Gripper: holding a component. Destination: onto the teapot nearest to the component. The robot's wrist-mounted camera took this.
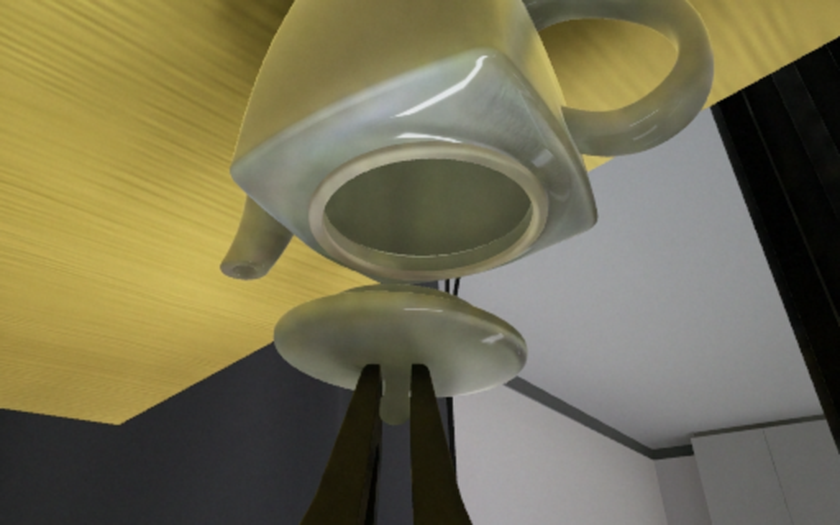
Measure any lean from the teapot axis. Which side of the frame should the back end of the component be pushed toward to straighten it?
Right
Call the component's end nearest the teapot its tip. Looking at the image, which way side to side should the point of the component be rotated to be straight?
Left
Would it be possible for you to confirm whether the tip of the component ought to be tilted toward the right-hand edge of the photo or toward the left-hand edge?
It ought to be tilted toward the left-hand edge.
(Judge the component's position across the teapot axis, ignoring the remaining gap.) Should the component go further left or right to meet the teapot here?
right
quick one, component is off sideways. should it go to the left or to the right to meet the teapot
to the right
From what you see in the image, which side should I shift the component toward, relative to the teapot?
The right
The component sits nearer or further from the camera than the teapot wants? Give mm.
Further, 26.2 mm.
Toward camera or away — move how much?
26.2 mm toward the camera.
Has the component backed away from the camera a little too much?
Yes
